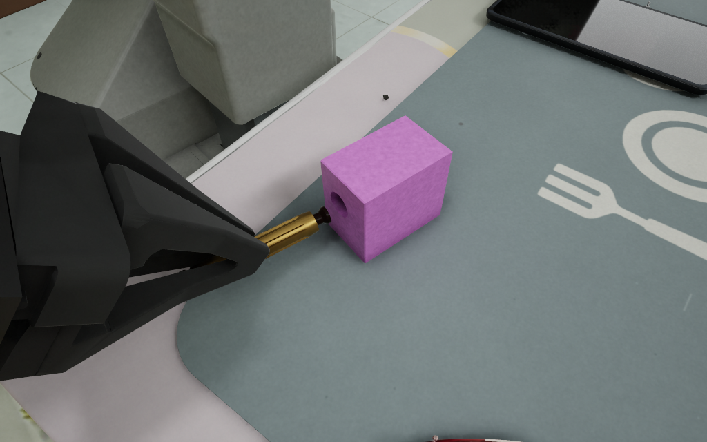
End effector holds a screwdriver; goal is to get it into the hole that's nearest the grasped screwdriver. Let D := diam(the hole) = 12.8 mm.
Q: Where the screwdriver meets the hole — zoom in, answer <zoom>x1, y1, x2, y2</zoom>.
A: <zoom>240, 170, 370, 300</zoom>
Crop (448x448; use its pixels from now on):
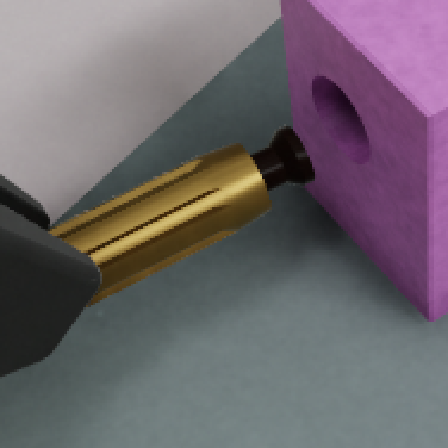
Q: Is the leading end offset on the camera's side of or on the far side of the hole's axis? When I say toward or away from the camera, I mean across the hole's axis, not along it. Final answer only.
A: far side
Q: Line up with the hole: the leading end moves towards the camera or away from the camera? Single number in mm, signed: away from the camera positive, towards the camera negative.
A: -2
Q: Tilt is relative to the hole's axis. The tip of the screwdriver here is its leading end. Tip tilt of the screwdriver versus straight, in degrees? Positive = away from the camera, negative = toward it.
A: -6°
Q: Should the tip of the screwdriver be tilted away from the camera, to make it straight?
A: Yes
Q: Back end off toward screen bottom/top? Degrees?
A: Toward screen top, 4°
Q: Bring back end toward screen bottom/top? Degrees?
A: Toward screen bottom, 4°
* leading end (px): (301, 152)
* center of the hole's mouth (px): (340, 120)
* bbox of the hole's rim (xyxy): [311, 75, 370, 164]
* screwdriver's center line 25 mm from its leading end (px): (123, 240)
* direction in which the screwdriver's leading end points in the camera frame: [0.86, -0.44, 0.27]
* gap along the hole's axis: 6 mm
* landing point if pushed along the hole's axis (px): (340, 129)
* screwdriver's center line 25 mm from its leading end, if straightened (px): (132, 250)
